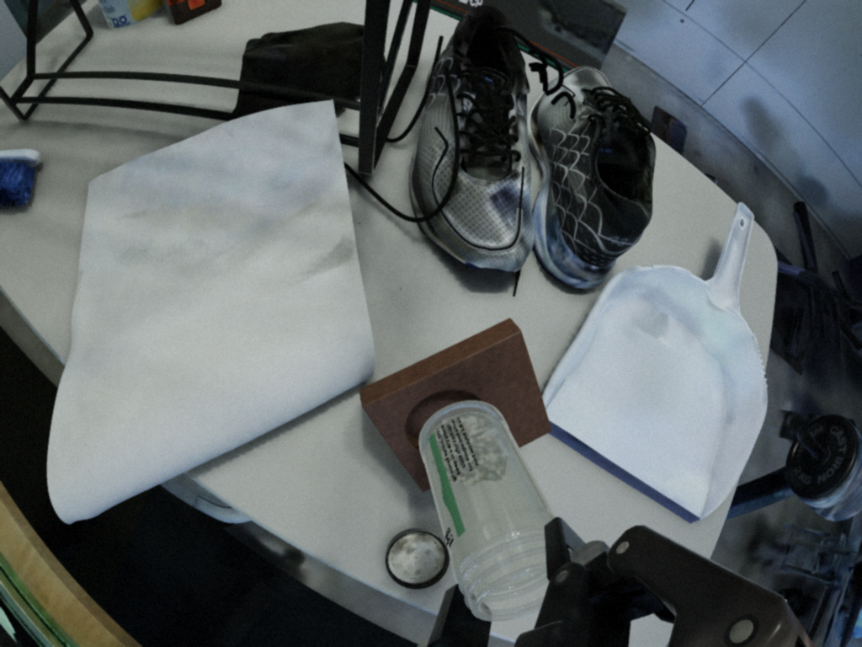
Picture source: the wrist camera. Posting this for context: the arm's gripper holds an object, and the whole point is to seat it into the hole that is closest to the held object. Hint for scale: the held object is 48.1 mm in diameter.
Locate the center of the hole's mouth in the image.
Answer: x=446, y=423

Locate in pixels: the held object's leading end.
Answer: x=462, y=434

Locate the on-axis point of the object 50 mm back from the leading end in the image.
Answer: x=489, y=503

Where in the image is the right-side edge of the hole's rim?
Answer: x=485, y=407

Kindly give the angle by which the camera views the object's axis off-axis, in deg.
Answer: 43°

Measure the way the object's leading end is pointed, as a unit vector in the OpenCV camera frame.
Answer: [-0.19, -0.42, 0.89]

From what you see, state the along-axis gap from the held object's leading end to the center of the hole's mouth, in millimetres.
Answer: 21.3 mm

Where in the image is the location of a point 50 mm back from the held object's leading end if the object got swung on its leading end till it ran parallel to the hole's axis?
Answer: x=491, y=505

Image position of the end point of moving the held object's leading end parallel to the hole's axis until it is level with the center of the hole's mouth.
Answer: x=452, y=410

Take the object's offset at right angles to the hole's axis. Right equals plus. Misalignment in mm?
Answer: 5.9 mm

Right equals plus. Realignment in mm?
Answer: -5.9 mm

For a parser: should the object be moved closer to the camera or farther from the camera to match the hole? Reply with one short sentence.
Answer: It should be moved farther from the camera.

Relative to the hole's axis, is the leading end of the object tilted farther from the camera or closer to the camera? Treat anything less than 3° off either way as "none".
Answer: none

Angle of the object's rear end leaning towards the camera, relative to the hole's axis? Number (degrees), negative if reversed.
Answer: 2

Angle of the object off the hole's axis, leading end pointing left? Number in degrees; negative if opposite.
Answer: -1

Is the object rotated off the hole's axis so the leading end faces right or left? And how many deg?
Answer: Right, 1°
